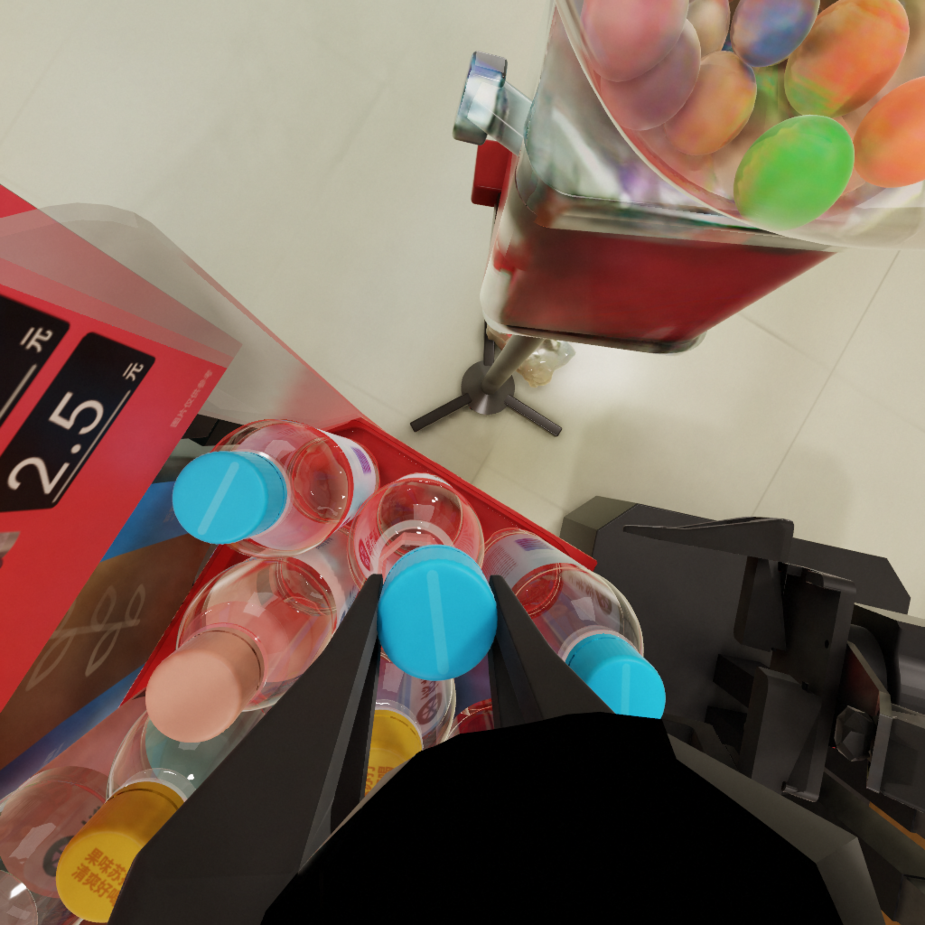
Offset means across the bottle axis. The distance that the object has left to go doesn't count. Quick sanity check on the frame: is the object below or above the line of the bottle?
Below
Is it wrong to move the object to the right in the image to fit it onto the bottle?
Yes
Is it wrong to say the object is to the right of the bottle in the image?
No
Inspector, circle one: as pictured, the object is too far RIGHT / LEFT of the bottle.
Right
